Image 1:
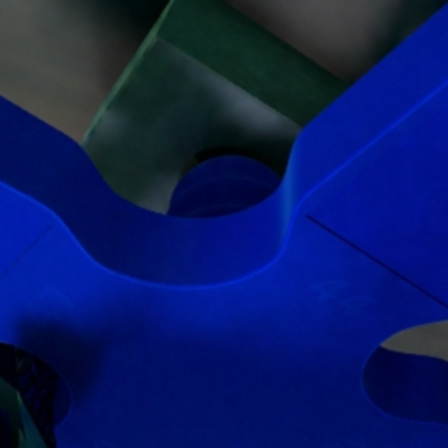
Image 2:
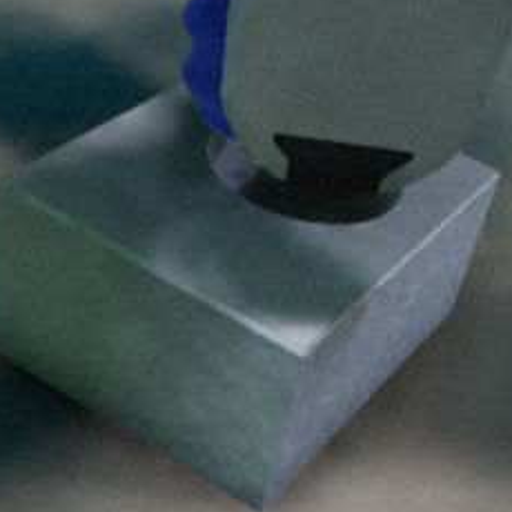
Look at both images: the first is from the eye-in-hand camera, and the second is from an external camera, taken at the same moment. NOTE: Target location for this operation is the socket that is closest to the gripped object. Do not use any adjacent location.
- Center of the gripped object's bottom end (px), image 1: (234, 188)
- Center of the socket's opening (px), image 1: (236, 192)
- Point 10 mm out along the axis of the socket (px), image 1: (226, 229)
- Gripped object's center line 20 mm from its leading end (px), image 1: (226, 272)
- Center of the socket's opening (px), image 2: (306, 165)
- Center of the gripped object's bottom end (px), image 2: (269, 121)
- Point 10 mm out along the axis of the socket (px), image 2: (326, 87)
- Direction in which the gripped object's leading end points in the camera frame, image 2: [-0.20, 0.85, 0.48]
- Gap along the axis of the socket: 4 mm
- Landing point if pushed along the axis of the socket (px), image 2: (261, 154)
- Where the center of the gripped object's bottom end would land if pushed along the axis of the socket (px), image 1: (239, 172)
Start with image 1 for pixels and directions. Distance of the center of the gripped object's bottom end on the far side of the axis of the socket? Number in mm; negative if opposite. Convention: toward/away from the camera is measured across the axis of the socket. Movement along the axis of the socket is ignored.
-5
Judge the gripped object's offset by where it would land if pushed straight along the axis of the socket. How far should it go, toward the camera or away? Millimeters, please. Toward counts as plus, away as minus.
-5 mm
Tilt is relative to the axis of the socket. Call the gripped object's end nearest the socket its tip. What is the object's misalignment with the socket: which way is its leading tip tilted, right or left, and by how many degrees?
Left, 7 degrees
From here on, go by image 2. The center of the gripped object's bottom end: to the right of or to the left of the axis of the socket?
Left
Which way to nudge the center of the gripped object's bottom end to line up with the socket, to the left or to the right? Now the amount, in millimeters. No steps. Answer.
5 mm right
